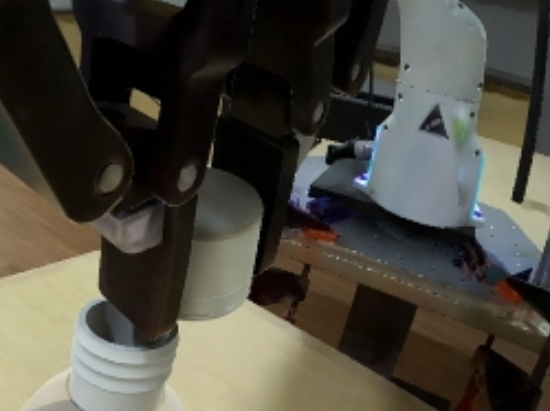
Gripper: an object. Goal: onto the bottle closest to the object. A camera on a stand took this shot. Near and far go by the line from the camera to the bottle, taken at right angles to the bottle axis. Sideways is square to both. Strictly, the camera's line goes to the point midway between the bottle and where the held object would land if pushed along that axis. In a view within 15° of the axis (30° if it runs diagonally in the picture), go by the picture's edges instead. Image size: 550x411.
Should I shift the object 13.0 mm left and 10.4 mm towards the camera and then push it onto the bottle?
Not yet. Tilt the object's top 2.6° right and 12.0° away from the camera, pivoting on its bottom. Then make that move, and slide it straight on.
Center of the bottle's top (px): [128, 321]
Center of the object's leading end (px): [189, 277]
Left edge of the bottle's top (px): [79, 312]
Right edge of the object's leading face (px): [250, 284]
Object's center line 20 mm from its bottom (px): [197, 209]
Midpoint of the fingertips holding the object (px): [189, 281]

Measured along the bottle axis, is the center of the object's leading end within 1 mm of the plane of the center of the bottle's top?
No
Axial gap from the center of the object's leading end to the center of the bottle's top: 9.0 mm
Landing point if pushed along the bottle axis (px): [182, 308]
